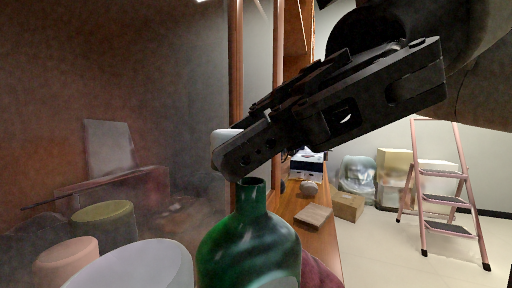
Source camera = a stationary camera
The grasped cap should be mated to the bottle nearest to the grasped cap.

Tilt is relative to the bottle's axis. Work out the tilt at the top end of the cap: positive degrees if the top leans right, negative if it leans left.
+2.3°

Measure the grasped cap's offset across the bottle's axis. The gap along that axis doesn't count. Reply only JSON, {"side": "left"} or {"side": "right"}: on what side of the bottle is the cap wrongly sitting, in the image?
{"side": "left"}

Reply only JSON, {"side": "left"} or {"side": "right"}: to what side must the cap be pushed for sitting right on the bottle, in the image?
{"side": "right"}

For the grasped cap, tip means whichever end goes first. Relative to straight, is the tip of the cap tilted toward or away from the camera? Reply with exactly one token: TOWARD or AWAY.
AWAY

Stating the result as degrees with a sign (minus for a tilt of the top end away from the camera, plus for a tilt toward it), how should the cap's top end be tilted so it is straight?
-4.6°

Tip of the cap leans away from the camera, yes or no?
Yes
